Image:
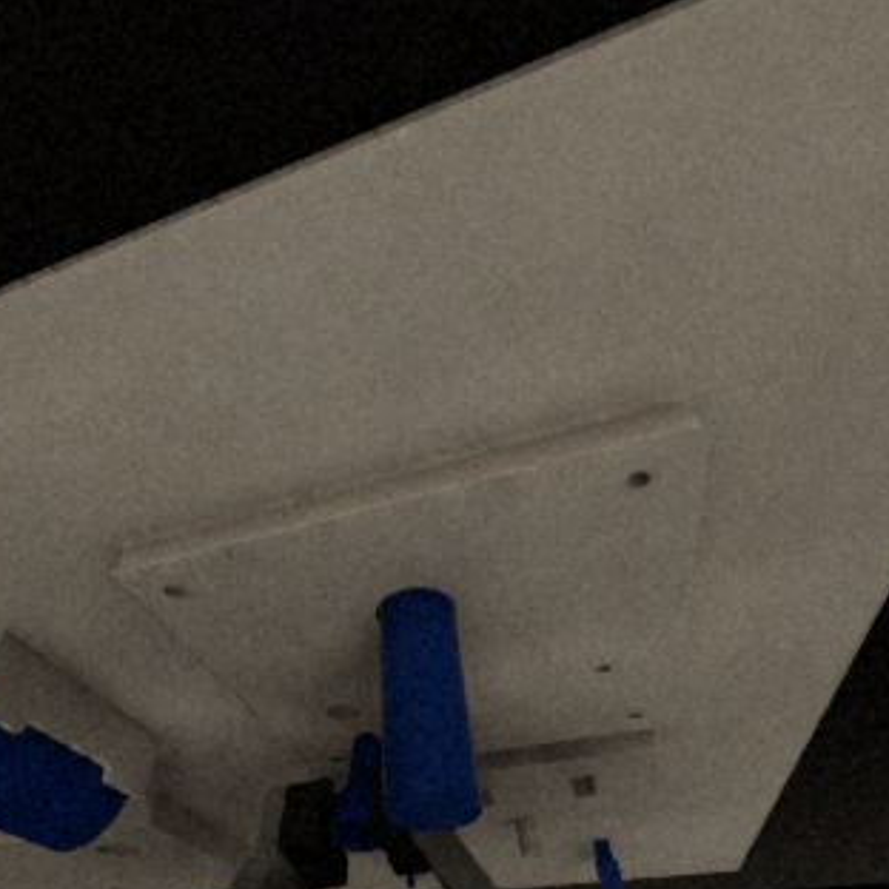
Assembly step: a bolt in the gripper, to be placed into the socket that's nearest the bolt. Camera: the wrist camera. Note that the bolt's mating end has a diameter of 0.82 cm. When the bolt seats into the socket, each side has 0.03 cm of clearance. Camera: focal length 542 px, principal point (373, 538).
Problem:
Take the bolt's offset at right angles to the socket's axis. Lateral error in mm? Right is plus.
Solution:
7.5 mm

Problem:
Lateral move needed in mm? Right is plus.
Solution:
-7.5 mm

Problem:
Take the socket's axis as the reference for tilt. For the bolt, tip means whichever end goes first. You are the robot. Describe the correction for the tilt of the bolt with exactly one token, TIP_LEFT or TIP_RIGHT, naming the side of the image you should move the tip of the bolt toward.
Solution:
TIP_LEFT

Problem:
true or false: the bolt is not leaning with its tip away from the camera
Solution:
false
